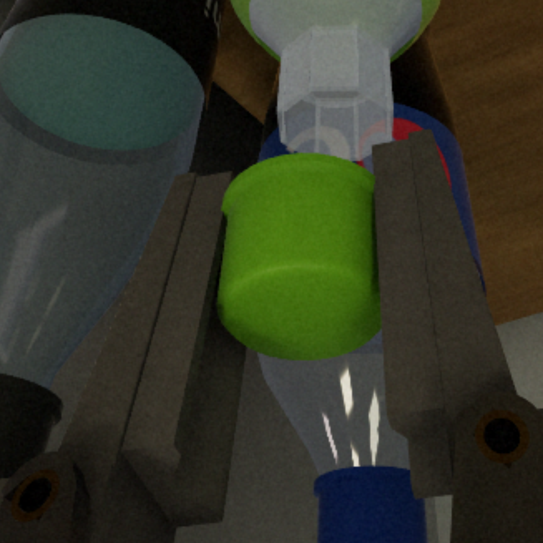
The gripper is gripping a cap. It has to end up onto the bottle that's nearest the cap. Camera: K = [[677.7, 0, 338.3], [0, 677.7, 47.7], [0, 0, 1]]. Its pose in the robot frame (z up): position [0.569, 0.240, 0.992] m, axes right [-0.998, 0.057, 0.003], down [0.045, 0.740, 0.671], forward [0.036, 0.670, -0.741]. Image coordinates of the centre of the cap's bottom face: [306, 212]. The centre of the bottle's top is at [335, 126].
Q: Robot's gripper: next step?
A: Swing the cap's back end 5 degrees to the far side, pivoting on its leading end. Move the cap 5.7 mm right. Then push it straight on.
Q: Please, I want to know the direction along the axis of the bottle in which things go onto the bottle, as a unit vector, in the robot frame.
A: [0.00, 0.00, -1.00]
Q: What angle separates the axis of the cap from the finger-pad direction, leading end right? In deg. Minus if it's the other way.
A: 0
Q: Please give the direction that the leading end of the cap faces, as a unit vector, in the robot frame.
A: [0.03, 0.09, -1.00]
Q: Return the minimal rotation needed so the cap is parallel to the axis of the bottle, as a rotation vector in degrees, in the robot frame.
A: [-5, 1, 0]
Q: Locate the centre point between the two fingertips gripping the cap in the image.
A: [313, 199]
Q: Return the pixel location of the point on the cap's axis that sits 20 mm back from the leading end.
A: [304, 304]
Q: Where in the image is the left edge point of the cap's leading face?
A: [221, 212]
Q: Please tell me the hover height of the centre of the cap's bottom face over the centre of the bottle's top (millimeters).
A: 22.0 mm
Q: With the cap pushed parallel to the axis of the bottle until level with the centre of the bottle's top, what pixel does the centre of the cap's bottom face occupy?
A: [309, 126]
